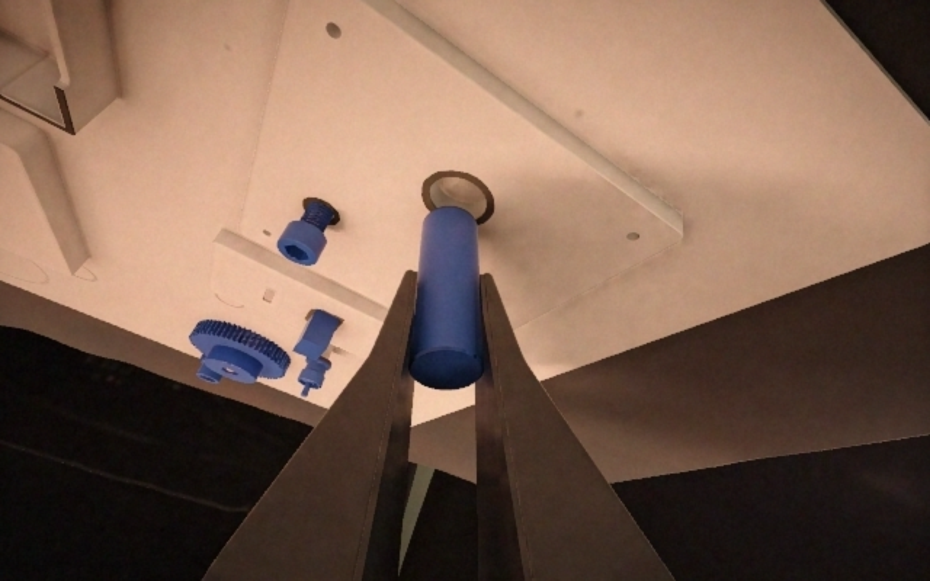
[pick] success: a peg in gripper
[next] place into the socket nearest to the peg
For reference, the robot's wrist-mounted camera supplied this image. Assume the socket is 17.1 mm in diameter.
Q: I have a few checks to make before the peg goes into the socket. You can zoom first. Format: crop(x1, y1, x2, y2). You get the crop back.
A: crop(290, 150, 620, 480)
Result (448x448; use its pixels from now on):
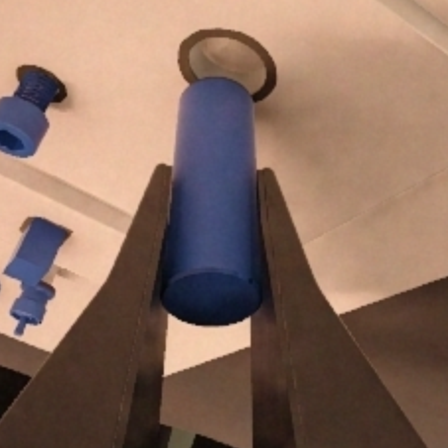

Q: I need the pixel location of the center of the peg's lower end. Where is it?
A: x=216, y=106

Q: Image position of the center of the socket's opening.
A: x=226, y=68

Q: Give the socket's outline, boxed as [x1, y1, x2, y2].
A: [187, 37, 265, 97]

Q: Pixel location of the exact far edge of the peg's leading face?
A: x=208, y=134

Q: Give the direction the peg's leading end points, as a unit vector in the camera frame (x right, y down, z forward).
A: [-0.01, -0.72, 0.70]

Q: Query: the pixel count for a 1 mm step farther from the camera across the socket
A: 3.3

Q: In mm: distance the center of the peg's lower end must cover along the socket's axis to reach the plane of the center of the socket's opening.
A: 6 mm

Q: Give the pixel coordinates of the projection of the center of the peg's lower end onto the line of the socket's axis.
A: x=220, y=88

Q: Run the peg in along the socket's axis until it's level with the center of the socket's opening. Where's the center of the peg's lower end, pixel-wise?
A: x=222, y=86

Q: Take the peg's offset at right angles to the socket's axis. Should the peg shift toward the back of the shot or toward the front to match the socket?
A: Toward the front

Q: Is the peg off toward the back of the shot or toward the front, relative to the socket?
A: Toward the back

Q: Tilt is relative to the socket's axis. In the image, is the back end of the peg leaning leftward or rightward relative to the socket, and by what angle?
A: Rightward, 11°

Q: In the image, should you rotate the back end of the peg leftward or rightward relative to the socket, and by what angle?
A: Leftward, 11°

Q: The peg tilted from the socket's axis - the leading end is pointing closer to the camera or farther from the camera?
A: farther

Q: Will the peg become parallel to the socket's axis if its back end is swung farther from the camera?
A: yes

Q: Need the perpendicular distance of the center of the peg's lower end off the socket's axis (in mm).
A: 6
